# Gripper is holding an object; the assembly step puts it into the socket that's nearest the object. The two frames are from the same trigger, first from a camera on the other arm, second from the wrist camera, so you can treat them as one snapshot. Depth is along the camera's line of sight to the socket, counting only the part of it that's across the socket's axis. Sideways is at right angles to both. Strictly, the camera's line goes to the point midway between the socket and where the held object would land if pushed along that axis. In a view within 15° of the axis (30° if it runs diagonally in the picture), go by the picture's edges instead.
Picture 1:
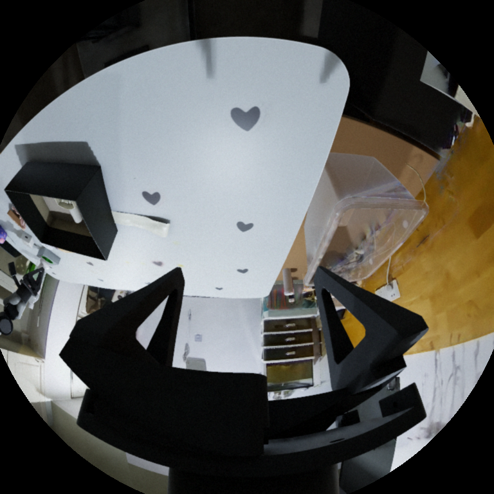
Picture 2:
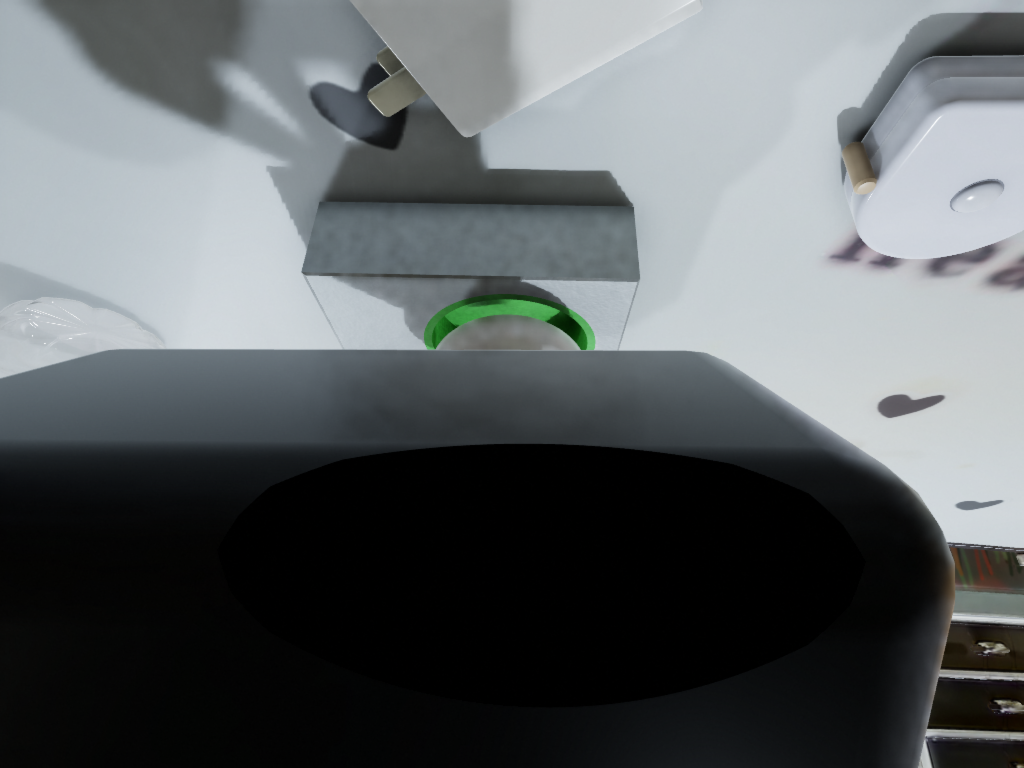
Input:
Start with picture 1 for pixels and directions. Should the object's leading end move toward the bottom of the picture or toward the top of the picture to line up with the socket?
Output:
Down
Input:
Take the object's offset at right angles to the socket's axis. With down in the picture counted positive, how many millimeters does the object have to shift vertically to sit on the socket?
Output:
3 mm
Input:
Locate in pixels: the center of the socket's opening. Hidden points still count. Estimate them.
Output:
(47, 259)
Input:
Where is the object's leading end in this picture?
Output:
(45, 262)
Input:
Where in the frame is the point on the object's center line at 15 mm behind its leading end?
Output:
(43, 265)
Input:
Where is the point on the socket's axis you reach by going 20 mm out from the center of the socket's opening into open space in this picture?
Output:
(45, 264)
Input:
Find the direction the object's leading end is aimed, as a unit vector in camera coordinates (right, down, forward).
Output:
[0.03, -0.63, 0.77]
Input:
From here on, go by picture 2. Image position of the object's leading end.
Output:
(508, 376)
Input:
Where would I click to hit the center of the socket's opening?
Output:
(509, 345)
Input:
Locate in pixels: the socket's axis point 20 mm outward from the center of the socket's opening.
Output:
(507, 399)
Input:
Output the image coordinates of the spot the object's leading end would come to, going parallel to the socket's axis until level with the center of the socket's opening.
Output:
(510, 340)
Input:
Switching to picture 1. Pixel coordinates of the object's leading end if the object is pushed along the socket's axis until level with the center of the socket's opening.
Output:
(46, 259)
